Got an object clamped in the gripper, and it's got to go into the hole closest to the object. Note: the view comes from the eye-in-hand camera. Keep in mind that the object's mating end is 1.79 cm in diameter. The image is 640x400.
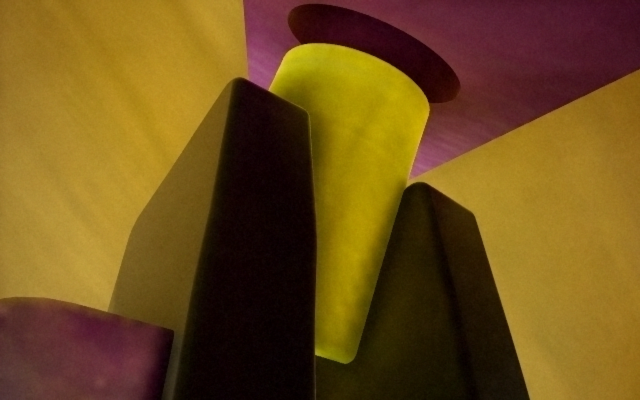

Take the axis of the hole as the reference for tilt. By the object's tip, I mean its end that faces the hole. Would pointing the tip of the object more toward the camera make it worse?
No
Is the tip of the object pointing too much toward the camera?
No
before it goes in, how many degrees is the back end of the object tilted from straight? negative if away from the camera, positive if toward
+9°
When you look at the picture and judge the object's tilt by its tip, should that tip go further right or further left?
The tip should go further right.
